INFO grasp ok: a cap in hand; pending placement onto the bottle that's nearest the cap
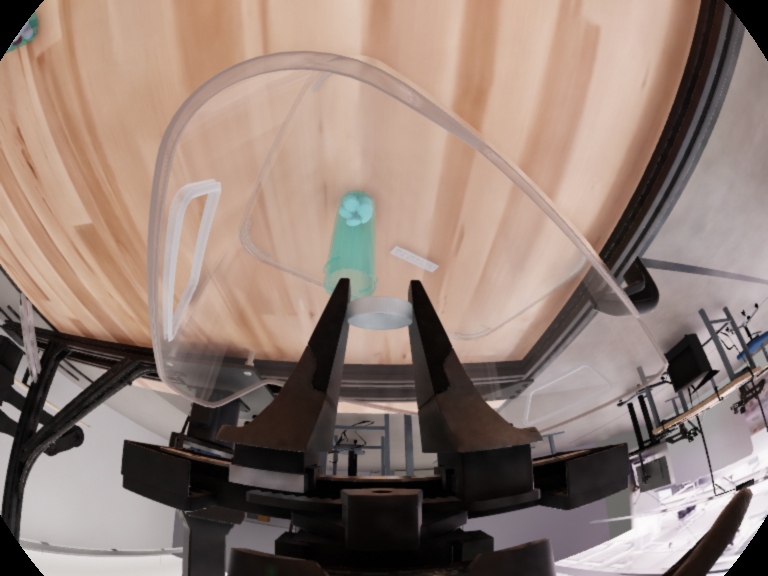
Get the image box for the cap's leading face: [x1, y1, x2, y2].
[347, 295, 412, 315]

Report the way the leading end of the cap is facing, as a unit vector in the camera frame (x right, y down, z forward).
[0.01, -0.93, 0.37]

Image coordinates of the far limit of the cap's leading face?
(378, 315)

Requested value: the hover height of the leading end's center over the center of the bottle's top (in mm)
11

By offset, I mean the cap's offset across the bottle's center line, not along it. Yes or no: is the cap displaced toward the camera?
Yes

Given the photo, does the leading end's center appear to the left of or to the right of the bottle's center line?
right

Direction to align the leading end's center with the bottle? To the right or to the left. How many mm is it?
13 mm left

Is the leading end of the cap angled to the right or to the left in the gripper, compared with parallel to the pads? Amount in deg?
0 deg

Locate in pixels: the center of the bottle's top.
(349, 286)

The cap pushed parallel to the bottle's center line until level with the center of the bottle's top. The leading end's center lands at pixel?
(379, 285)

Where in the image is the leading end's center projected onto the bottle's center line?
(348, 307)

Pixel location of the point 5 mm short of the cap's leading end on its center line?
(379, 318)

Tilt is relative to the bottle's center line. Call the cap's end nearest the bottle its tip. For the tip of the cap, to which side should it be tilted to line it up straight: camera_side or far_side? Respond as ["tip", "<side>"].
["tip", "far_side"]

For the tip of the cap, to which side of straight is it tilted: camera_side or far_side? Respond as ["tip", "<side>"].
["tip", "camera_side"]

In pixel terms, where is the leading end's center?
(379, 306)
